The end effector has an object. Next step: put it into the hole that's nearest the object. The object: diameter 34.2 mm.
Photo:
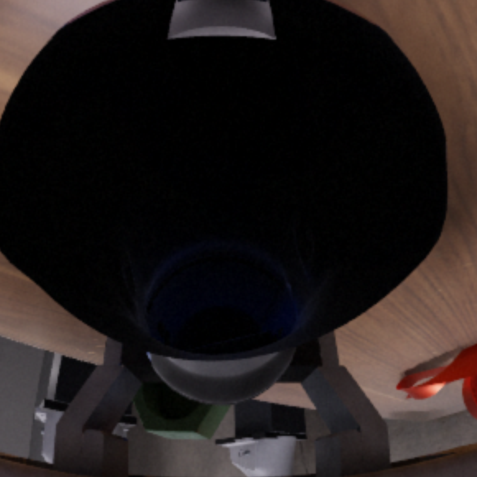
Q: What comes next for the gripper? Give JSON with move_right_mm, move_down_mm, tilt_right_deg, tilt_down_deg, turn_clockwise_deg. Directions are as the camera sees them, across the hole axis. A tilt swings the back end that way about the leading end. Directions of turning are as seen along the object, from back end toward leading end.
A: {"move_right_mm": -37.7, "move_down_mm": -3.7, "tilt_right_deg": -10, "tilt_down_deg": -13, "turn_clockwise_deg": 0}
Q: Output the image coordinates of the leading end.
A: [221, 358]
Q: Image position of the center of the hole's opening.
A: [172, 387]
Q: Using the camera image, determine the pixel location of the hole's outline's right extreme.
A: [205, 386]
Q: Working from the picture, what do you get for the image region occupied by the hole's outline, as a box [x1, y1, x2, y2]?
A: [142, 356, 204, 420]
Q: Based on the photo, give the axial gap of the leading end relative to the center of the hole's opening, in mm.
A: 52.5 mm
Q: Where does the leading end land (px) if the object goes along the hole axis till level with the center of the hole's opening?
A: [237, 392]
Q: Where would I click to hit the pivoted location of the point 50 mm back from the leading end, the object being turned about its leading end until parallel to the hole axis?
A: [186, 287]
